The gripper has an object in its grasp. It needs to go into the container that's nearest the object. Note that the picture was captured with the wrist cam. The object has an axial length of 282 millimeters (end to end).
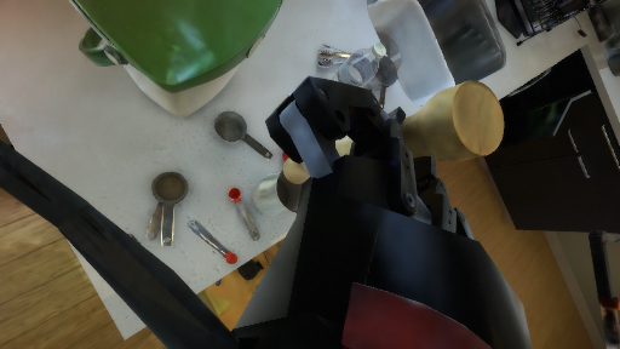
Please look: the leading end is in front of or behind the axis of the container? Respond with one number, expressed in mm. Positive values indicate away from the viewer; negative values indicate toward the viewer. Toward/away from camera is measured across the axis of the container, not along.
-3
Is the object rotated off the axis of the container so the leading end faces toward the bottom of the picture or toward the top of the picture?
up
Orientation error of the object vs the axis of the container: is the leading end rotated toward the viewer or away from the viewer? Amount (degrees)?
away, 5 deg
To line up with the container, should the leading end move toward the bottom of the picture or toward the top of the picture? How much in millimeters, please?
down, 28 mm
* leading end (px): (296, 169)
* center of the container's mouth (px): (300, 187)
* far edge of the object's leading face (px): (308, 165)
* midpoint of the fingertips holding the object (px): (405, 135)
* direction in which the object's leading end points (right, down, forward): [-0.37, 0.08, 0.93]
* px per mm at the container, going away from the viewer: 0.6
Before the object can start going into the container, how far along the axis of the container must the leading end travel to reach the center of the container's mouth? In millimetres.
Unclear from this far: about 1 to 43 mm. A closer look would help.
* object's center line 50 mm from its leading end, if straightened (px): (311, 163)
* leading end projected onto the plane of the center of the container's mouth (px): (293, 171)
